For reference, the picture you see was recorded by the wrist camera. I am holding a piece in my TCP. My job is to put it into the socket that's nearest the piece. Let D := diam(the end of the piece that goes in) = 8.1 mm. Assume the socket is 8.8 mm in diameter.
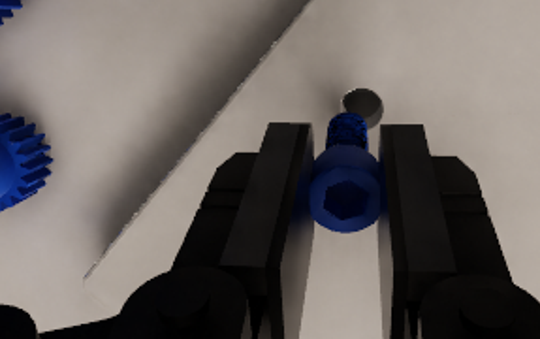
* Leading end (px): x=347, y=129
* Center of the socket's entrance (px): x=361, y=109
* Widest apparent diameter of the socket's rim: 42 px
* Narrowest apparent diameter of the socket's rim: 41 px
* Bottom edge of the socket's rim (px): x=361, y=130
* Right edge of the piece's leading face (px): x=367, y=129
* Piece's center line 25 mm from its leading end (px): x=345, y=191
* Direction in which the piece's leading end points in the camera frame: [0.05, -0.40, 0.92]
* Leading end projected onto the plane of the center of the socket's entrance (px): x=348, y=124
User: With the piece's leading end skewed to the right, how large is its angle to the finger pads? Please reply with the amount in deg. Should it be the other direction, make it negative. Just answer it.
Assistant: -0.8
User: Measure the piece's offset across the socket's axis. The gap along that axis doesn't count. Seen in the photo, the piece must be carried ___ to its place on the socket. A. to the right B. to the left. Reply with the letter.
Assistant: A
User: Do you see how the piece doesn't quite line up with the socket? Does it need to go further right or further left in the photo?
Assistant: It needs to go further right.
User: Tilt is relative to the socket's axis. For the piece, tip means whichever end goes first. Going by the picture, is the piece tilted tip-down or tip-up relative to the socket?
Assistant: tip-up
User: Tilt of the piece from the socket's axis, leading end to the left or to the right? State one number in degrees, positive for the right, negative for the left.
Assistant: -0.8
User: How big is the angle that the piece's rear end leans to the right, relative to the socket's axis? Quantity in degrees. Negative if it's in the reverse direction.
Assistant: 0.8
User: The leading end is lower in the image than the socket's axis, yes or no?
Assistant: Yes
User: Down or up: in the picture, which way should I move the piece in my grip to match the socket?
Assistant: up
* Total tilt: 12.6 deg
